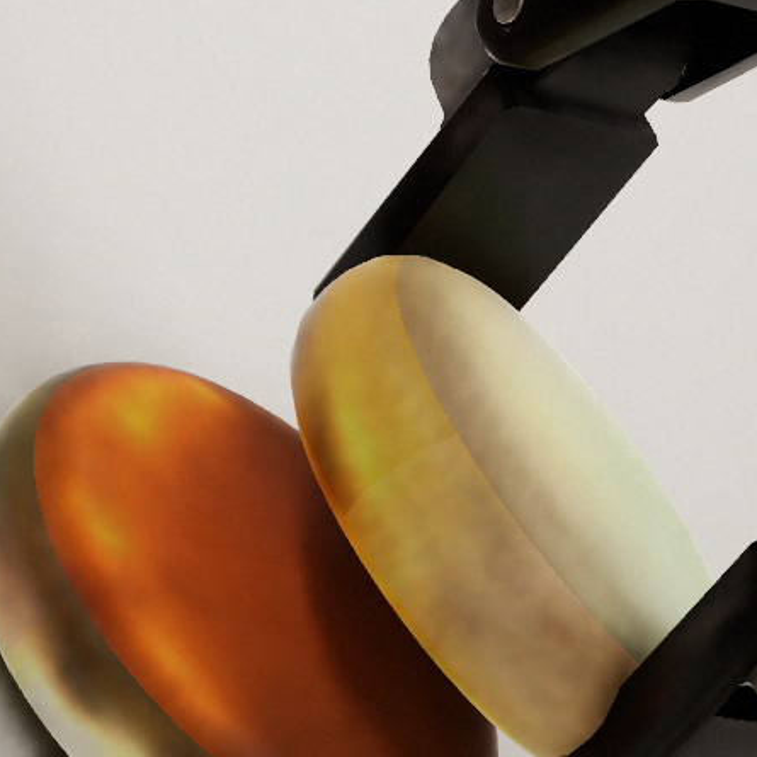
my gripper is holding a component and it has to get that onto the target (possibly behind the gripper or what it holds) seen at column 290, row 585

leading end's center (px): (445, 568)
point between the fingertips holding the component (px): (476, 581)
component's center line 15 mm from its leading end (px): (558, 485)
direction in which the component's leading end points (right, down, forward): [-0.76, 0.60, 0.25]
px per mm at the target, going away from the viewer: 4.7
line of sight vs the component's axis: 74°
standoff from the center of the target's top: 7.1 mm
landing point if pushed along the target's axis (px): (401, 610)
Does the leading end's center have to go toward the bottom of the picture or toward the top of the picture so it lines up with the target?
up
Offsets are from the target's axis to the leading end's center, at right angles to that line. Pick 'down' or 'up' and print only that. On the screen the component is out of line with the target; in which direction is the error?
down
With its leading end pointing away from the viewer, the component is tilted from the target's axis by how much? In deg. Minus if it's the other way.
-10
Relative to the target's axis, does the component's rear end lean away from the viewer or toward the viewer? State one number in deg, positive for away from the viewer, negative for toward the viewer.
10
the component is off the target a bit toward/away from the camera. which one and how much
away, 14.0 mm
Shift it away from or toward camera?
Toward
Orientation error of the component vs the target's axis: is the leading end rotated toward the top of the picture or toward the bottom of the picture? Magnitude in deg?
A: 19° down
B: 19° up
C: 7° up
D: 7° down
C
